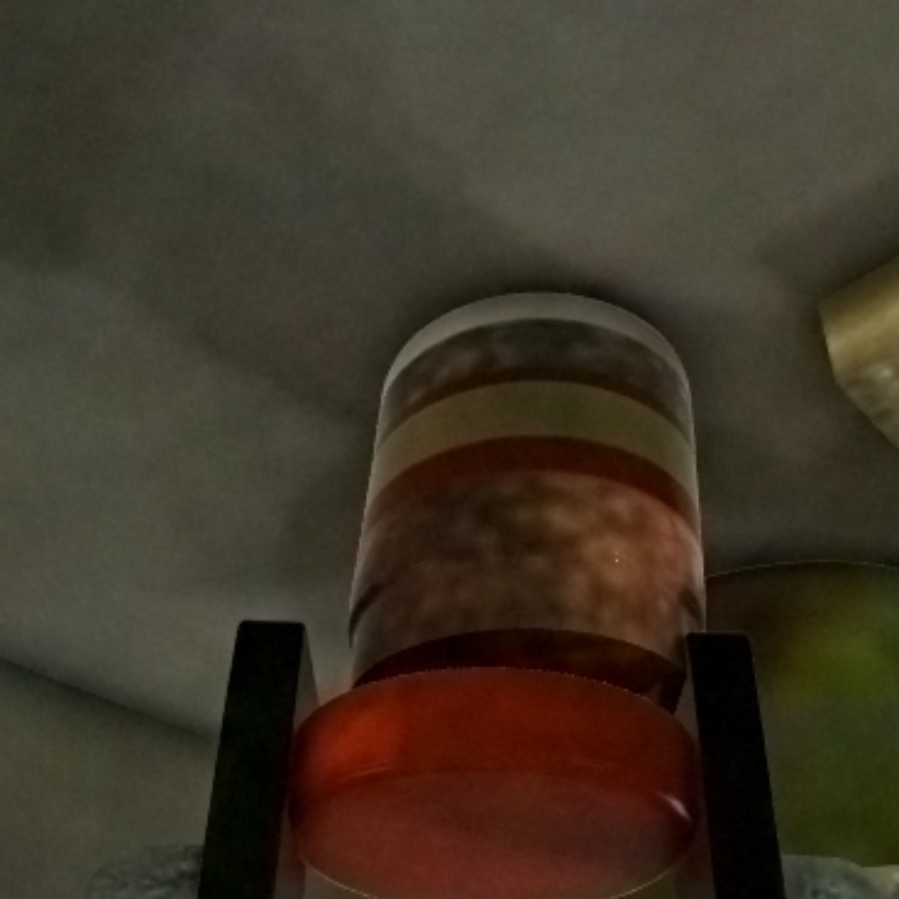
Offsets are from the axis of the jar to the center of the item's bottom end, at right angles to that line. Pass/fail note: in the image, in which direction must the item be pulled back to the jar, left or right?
Right

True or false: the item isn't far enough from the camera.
True
